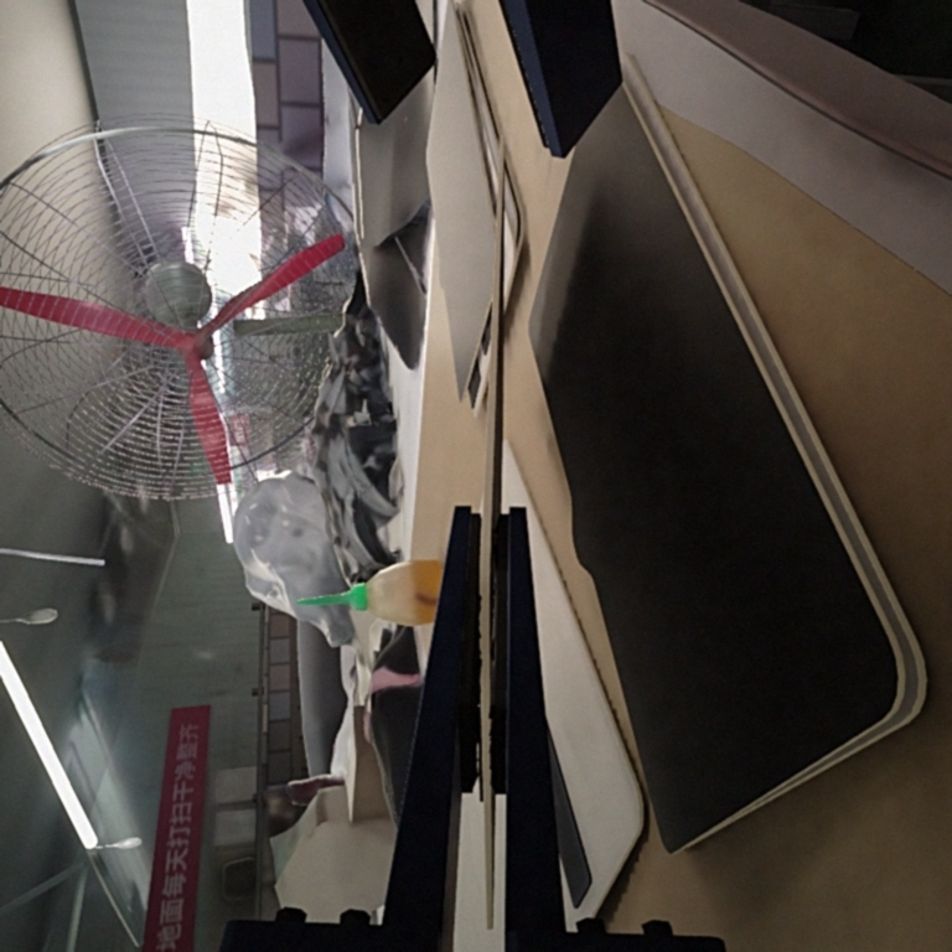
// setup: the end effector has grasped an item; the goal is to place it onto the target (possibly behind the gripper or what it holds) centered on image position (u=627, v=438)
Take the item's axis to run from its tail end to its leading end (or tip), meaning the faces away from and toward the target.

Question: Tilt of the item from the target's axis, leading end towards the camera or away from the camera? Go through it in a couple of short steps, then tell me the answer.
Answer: If it were straight, the item would be seen about 76° from end-on
It's seen about 91° from end-on
Its tail end leans 91 - 76 = 15° away from the camera, so its leading end points towards the camera
So: Towards
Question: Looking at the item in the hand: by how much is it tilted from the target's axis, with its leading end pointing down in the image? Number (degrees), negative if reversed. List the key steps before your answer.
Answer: Leading end at (500, 470)
10 mm back along its center line: (474, 469)
If it were straight, that would be at (475, 470)
The difference has a component of 1.0 px up in the image
At about 2.57 px/mm, that's 1.0 / 2.57 = 0.4 mm
Its tail end leans asin(0.4 / 10) = 2° that way, so its leading end points down in the image
So: 2
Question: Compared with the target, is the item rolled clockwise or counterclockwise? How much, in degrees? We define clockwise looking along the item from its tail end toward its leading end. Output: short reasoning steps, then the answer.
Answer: Across its leading end, its midline runs from (499, 615) to (500, 262)
Matched to the target, that would run from (500, 577) to (499, 300)
So it's rolled about 14° counterclockwise
So: Counterclockwise, 14°
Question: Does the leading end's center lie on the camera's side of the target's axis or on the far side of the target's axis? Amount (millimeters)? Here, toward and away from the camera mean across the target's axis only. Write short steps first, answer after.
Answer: Leading end at (500, 470), target at (627, 438)
Gap along the axis ≈ 52.6 mm
Pushed straight on, it lands at (626, 466)
Its miss has a component of 1.1 px away from the camera
Scale that way ≈ 0.98 px/mm
Offset = 1.1 / 0.98 = 1.1 mm
So: Far side, 1.1 mm
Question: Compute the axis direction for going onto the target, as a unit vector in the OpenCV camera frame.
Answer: [0.98, -0.03, 0.21]
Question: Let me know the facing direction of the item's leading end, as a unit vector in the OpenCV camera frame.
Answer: [1.00, 0.01, -0.04]
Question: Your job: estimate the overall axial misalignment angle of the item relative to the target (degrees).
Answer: 15°
